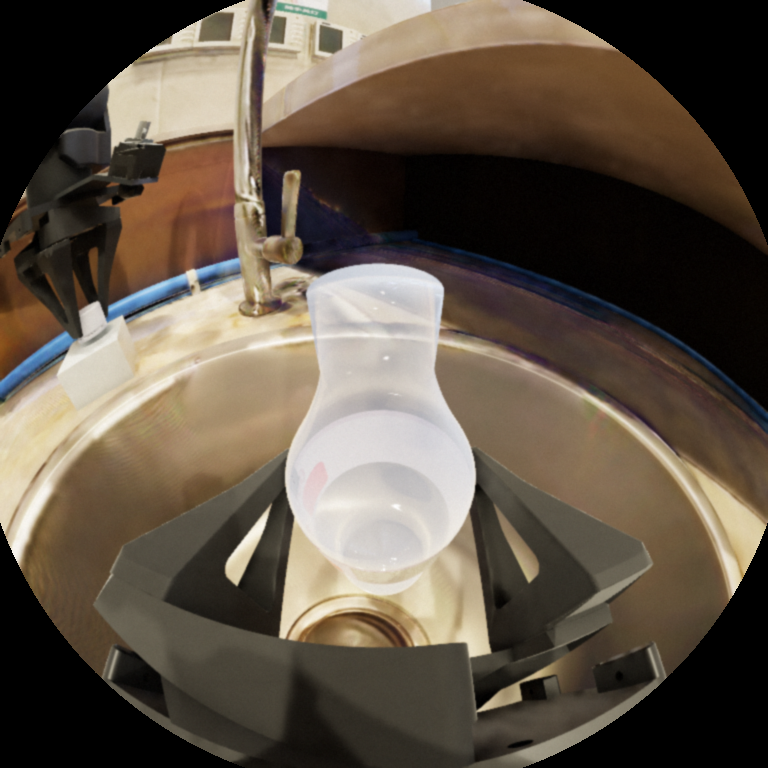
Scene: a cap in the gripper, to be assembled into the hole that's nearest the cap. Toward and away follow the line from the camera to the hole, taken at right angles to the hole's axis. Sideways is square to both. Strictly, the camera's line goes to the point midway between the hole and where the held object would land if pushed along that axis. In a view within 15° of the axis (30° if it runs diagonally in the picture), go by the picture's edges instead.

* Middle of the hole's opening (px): [96, 335]
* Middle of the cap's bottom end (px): [93, 333]
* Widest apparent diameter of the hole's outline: 40 px
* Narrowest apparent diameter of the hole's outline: 9 px
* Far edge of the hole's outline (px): [94, 331]
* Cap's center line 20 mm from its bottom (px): [84, 311]
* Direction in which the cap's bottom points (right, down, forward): [-0.01, 0.78, 0.63]
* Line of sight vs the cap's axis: 78.1°
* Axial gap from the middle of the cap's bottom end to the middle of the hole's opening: 2.4 mm
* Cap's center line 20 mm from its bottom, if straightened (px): [84, 311]
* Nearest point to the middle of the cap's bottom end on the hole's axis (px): [95, 333]
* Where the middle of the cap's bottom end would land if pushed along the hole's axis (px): [94, 335]
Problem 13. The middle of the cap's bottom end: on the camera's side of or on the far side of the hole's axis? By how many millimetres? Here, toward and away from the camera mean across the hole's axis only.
Can't tell exactly from this view: probably between 9.0 mm to the camera's side and 8.0 mm to the far side. A closer look or another angle would help.
